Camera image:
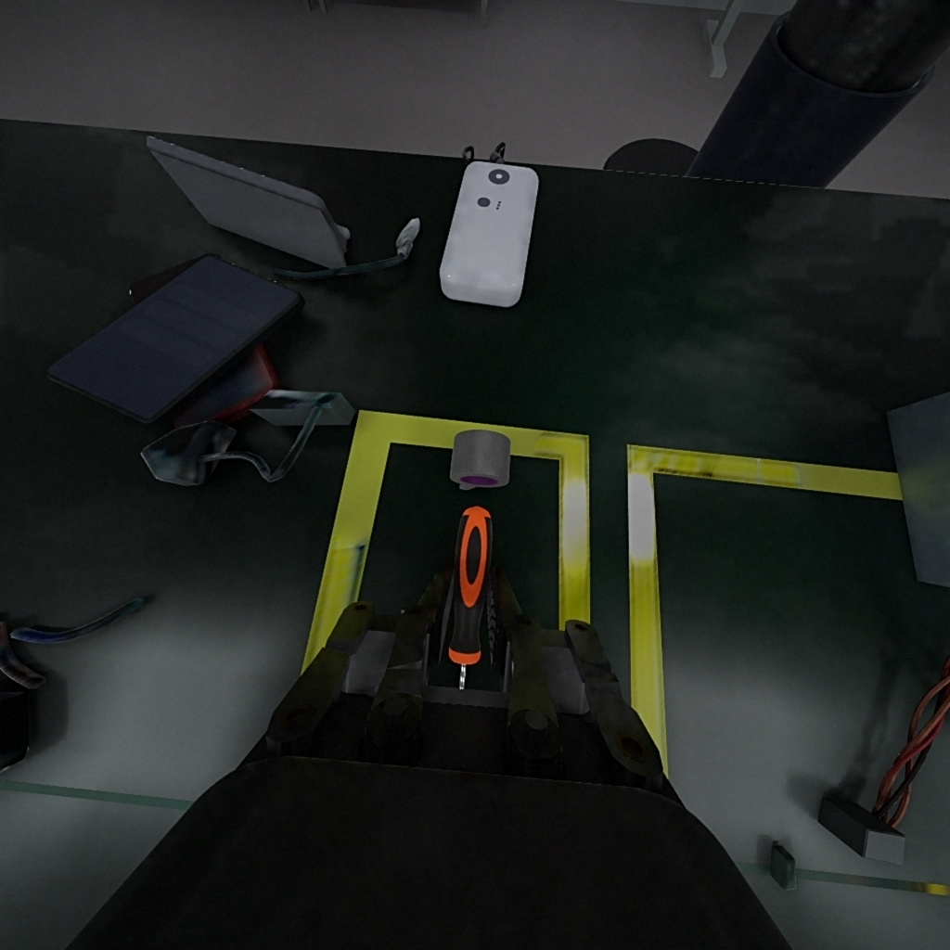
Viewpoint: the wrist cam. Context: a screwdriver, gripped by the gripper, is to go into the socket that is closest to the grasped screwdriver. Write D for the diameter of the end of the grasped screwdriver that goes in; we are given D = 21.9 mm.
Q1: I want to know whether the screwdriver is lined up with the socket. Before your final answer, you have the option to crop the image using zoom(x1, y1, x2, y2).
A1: zoom(400, 460, 610, 670)
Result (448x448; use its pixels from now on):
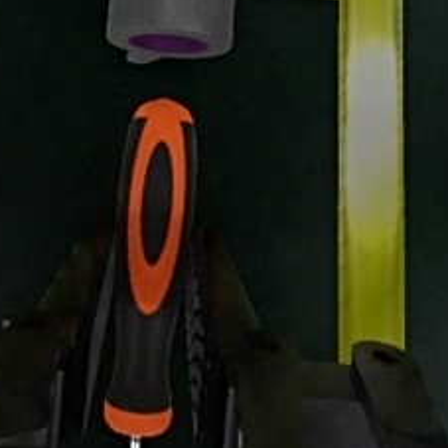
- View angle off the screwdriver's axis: 82.0 degrees
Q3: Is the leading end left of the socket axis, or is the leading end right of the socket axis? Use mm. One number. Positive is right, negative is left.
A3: 0.4
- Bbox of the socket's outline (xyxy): [132, 34, 205, 52]
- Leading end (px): (165,98)
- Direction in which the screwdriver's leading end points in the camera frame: [0.09, -0.96, 0.25]
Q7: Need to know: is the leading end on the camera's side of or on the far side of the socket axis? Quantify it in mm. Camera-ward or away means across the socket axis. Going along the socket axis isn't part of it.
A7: Can't tell exactly from this view: somewhere between 6.0 mm to the camera's side and 6.0 mm to the far side. I'd look again from closer, or from another side.
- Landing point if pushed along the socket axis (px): (169,45)
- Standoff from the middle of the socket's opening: 16.7 mm
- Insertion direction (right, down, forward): [0.08, -0.96, 0.25]
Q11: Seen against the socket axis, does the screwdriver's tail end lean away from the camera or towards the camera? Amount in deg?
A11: 0.1 degrees away
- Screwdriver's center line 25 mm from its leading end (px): (157,182)
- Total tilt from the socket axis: 0.4 degrees
